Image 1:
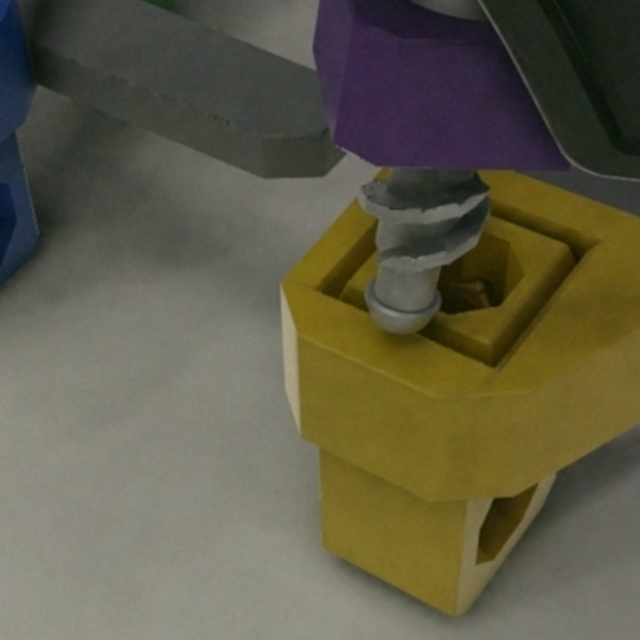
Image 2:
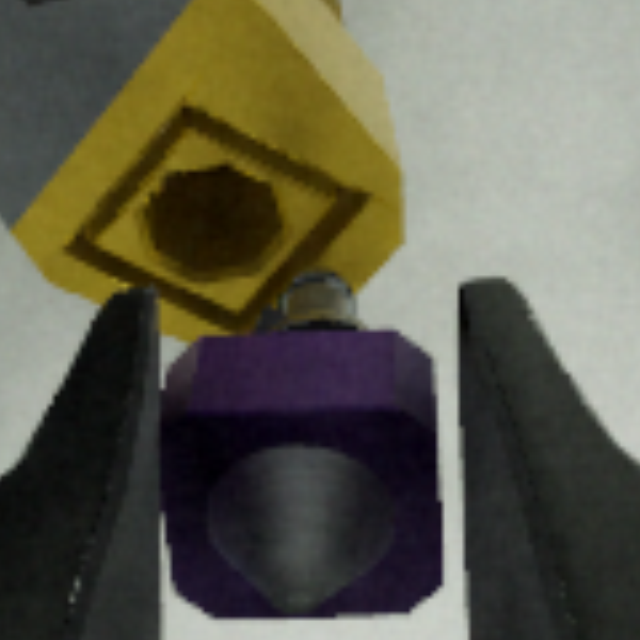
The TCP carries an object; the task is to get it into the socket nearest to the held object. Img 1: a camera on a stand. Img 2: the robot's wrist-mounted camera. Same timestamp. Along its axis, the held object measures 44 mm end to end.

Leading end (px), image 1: (397, 318)
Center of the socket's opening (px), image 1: (457, 263)
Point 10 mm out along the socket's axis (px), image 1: (463, 185)
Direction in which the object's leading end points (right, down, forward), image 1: [-0.04, 0.73, 0.68]
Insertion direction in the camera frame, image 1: [0.13, 0.65, 0.75]
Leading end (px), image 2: (317, 289)
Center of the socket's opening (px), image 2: (213, 225)
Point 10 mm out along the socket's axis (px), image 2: (218, 297)
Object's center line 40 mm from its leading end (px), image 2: (297, 567)
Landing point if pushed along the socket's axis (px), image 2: (315, 274)
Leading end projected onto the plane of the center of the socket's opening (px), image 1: (397, 334)
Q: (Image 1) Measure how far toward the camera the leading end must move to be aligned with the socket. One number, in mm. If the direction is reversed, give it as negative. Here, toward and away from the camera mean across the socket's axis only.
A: -9.9
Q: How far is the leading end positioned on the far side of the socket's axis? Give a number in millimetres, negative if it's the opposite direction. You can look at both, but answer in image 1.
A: -9.9
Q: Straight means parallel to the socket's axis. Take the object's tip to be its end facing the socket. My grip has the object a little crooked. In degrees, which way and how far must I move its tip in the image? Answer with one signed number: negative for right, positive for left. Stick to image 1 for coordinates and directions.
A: -8°
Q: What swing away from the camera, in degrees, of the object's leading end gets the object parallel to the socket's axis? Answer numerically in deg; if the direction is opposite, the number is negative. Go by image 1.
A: 8
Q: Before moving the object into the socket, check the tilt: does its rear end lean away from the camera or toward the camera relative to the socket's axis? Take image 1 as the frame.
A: Away
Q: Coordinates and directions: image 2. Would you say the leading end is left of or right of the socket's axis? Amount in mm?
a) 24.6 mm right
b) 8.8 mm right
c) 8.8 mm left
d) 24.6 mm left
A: b
